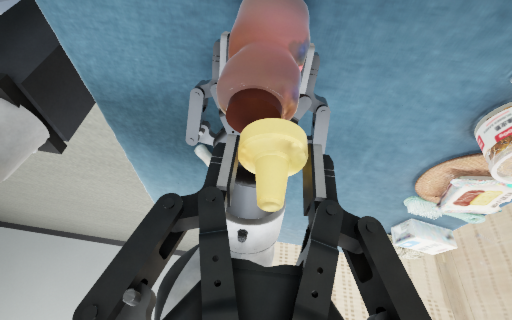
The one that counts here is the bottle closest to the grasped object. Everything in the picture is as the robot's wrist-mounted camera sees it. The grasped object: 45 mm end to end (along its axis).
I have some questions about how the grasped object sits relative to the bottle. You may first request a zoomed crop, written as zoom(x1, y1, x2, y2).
zoom(150, 40, 340, 230)
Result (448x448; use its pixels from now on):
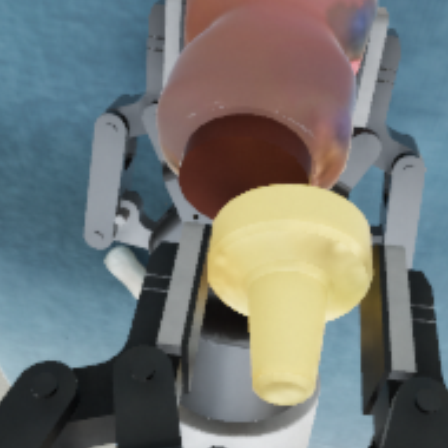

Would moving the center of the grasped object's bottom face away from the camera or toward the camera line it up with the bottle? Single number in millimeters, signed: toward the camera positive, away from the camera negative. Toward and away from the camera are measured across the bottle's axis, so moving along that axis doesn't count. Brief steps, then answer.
Leading end at (290, 239), bottle at (243, 187)
Gap along the axis ≈ 14.6 mm
Pushed straight on, it lands at (295, 198)
Its miss has a component of 2.7 px away from the camera
Scale that way ≈ 2.49 px/mm
Offset = 2.7 / 2.49 = 1.1 mm
So: 1.1

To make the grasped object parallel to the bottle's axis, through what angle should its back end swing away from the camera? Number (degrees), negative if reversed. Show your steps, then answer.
Leading end at (290, 239)
30 mm back along its center line: (284, 337)
If it were straight, that would be at (277, 338)
The difference has a component of 1.4 px toward the camera
At about 2.13 px/mm, that's 1.4 / 2.13 = 0.7 mm
Its back end leans asin(0.7 / 30) = 1° that way, so its leading end points away from the camera
So: 1

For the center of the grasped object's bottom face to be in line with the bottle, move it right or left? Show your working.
Leading end at (290, 239), bottle at (243, 187)
Gap along the axis ≈ 14.6 mm
Pushed straight on, it lands at (295, 198)
Its miss has a component of 53.5 px right
Scale that way ≈ 3.63 px/mm
Offset = 53.5 / 3.63 = 14.7 mm
So: Left

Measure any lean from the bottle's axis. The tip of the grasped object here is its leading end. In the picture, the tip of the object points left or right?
left

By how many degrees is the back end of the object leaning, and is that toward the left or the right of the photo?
3°, toward the right.
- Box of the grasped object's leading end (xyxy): [211, 183, 370, 286]
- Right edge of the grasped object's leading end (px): (369, 249)
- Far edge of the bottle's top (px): (238, 229)
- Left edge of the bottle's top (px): (177, 176)
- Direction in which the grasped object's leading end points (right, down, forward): [0.08, -0.81, 0.58]
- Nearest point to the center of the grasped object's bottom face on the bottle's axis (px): (235, 228)
